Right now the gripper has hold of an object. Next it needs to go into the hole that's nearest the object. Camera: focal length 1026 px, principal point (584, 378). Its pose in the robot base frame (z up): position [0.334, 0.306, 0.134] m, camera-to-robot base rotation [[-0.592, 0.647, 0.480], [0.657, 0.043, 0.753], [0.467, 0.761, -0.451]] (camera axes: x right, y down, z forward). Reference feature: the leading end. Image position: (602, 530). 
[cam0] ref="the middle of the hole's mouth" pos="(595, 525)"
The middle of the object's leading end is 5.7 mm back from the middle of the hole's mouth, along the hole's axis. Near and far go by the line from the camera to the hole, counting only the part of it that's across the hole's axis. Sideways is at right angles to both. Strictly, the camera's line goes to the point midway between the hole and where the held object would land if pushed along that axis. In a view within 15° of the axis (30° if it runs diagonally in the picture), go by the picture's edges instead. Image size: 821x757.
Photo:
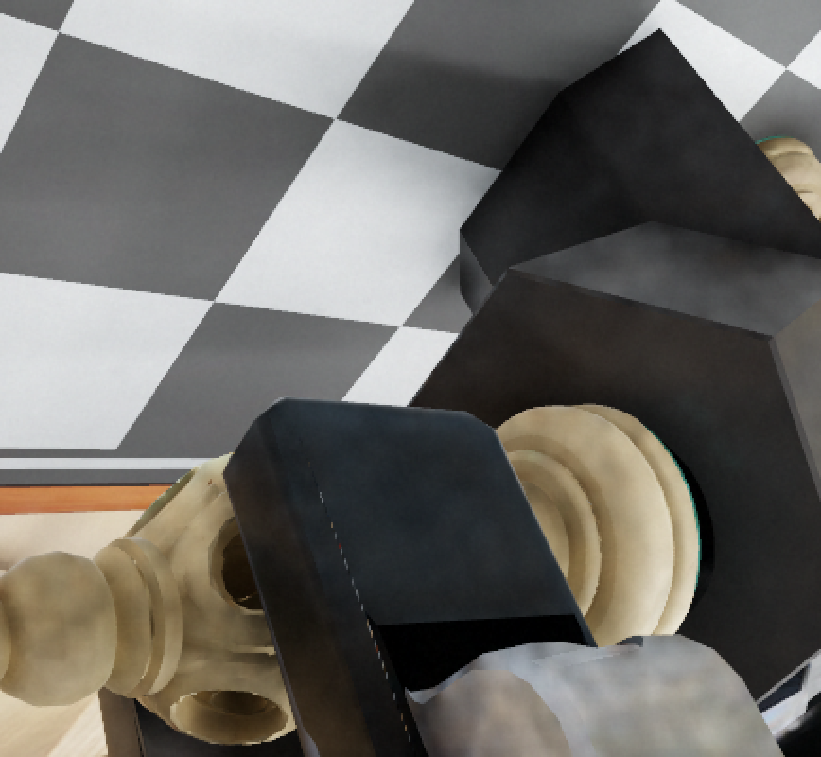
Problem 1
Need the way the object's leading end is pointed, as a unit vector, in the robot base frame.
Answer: [-0.04, 1.00, -0.02]
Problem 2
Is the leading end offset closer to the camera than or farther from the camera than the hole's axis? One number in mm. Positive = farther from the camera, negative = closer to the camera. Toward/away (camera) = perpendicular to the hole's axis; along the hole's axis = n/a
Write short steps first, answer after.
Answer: Leading end at (602, 530), hole at (595, 525)
Gap along the axis ≈ 5.7 mm
Pushed straight in, it lands at (622, 511)
Its miss has a component of 29.1 px closer to the camera
Scale that way ≈ 7.26 px/mm
Offset = 29.1 / 7.26 = 4.0 mm
So: -4.0
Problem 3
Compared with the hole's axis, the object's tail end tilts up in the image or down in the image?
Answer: up
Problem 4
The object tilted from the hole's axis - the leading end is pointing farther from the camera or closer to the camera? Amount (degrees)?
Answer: closer, 3 degrees
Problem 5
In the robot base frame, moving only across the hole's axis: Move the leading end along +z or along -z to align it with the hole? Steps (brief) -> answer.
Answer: Move down in the image ≈ -0.9 mm, along [0.02, 0.38, 0.92]
Move farther from the camera ≈ 4.0 mm, along [1.00, -0.01, -0.02]
z: -0.9 × 0.92 + 4.0 × -0.02 = -0.9 mm
So: -z
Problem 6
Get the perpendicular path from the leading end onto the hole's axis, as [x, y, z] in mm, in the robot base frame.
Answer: [4.0, -0.4, -0.9]
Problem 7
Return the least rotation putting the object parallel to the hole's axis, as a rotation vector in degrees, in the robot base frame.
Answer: [-21, -1, -2]
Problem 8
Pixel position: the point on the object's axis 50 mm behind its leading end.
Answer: (156, 604)
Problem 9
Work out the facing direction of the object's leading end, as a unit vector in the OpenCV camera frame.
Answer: [0.67, 0.00, 0.74]
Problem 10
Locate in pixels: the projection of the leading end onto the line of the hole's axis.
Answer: (574, 544)
